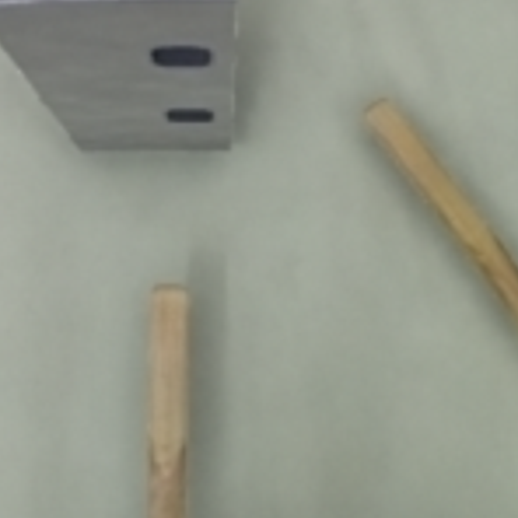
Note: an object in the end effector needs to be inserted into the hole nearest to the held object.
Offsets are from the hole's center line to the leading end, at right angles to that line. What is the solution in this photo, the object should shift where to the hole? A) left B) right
B
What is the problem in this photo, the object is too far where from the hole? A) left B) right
A
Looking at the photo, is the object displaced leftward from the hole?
Yes
